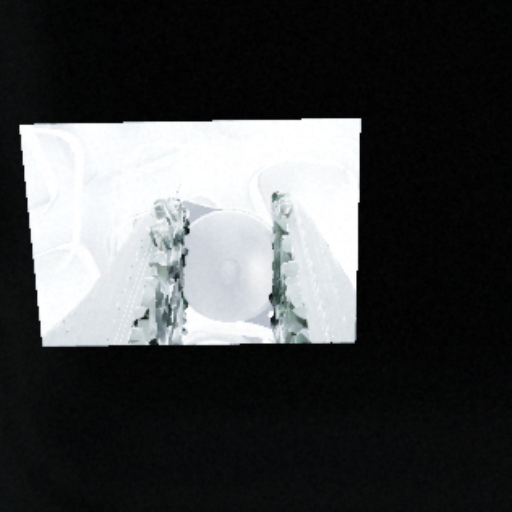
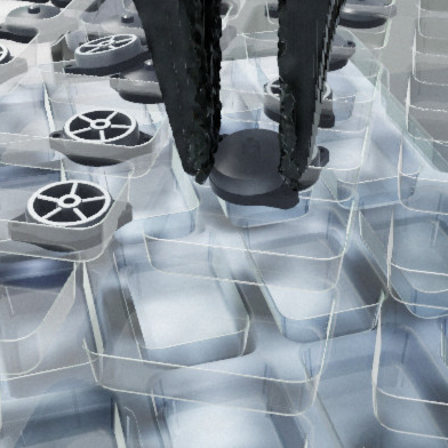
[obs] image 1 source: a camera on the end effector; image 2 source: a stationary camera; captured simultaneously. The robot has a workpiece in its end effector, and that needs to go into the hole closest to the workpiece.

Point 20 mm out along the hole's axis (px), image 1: (221, 264)
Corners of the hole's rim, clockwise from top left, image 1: (120, 141), (364, 167), (344, 313), (112, 285)
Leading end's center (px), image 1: (229, 262)
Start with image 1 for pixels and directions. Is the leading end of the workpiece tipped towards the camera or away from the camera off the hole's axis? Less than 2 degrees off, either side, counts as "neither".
Away
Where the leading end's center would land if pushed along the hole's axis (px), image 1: (232, 252)
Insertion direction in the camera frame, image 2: [-0.02, 0.84, 0.54]
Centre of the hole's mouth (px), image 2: (250, 209)
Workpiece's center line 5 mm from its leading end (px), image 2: (252, 156)
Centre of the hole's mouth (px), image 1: (234, 228)
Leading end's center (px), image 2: (254, 175)
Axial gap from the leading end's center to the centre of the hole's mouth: 5.7 mm
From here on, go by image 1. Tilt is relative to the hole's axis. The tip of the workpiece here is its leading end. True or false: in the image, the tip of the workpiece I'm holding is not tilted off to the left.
False
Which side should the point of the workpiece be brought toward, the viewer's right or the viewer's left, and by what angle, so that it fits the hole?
The viewer's right, 2°
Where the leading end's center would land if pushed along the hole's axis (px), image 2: (254, 197)
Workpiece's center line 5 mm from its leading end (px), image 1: (228, 267)
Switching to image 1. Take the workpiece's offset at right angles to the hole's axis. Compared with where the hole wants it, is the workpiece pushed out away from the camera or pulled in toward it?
Pushed out
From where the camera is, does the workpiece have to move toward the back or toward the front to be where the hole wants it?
front
